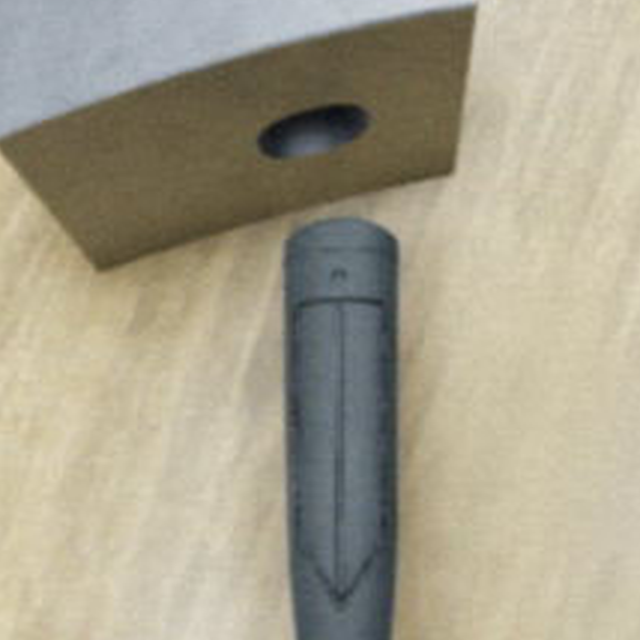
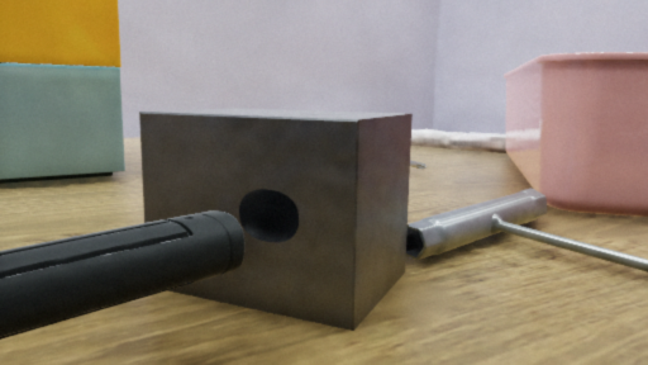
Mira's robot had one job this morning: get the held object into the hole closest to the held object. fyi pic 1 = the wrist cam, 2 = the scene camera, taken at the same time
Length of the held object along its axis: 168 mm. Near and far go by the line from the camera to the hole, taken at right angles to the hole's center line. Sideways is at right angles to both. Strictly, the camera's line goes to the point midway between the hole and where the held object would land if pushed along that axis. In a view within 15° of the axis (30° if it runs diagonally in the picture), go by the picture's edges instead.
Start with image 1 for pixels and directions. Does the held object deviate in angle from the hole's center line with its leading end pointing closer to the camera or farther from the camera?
Farther

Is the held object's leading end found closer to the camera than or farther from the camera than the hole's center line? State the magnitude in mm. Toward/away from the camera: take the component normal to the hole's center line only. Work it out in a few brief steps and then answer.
Image 1: leading end at [341, 233], hole at [313, 132]
Image 2: leading end at [226, 239], hole at [268, 216]
Let g be the gap along the axis, d the offset away from image 1's camera, and s the offset to the right in image 1
s ≈ -0.4 mm
In image 1 it looks 17.8 mm out along the axis: 0.86 g + 0.52 d = 17.8
In image 2 it looks 1.4 mm across the axis (down is positive): 0.93 d + 0.37 s = 1.4
Solving: g = 19.7 mm, d = 1.7 mm
Answer: Farther, 1.7 mm

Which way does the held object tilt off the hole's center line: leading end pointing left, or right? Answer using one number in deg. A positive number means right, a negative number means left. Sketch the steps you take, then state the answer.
Leading end at [341, 233]
50 mm back along its center line: [340, 531]
If it were straight, that would be at [424, 520]
The difference has a component of 82.9 px left
At about 6.57 px/mm, that's 82.9 / 6.57 = 12.6 mm
Its back end leans asin(12.6 / 50) = 15° that way, so its leading end points right
Answer: 15

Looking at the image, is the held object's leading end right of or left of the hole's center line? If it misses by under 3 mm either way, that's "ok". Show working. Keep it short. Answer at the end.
Leading end at [341, 233], hole at [313, 132]
Gap along the axis ≈ 19.8 mm
Pushed straight in, it lands at [312, 137]
Its miss has a component of 2.4 px left
Scale that way ≈ 6.06 px/mm
Offset = 2.4 / 6.06 = 0.4 mm
Answer: ok
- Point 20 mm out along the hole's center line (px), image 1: [343, 230]
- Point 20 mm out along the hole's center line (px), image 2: [226, 233]
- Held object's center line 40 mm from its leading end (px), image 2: [58, 279]
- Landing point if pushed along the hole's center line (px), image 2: [267, 221]
